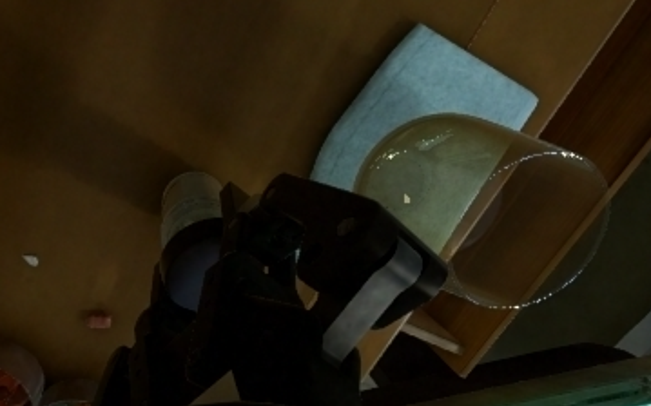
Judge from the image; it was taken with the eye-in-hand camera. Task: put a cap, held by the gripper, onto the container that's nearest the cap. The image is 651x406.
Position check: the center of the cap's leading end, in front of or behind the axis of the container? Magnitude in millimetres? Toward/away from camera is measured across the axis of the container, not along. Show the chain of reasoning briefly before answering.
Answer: Leading end at (209, 258), container at (205, 248)
Gap along the axis ≈ 13.6 mm
Pushed straight on, it lands at (206, 247)
Its miss has a component of 1.0 px toward the viewer
Scale that way ≈ 1.99 px/mm
Offset = 1.0 / 1.99 = 0.5 mm
Answer: In front, 0.5 mm
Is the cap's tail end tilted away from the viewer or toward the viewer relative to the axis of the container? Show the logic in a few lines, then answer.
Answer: Leading end at (209, 258)
10 mm back along its center line: (215, 273)
If it were straight, that would be at (211, 266)
The difference has a component of 8.0 px away from the viewer
At about 2.17 px/mm, that's 8.0 / 2.17 = 3.7 mm
Its tail end leans asin(3.7 / 10) = 22° that way, so its leading end points toward the viewer
Answer: Away
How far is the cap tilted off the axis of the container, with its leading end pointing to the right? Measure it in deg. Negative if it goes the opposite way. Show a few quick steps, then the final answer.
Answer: Leading end at (209, 258)
10 mm back along its center line: (215, 273)
If it were straight, that would be at (211, 266)
The difference has a component of 2.2 px to the right
At about 2.38 px/mm, that's 2.2 / 2.38 = 0.9 mm
Its tail end leans asin(0.9 / 10) = 5° that way, so its leading end points to the left
Answer: -5
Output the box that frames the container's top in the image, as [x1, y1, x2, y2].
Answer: [164, 209, 244, 285]
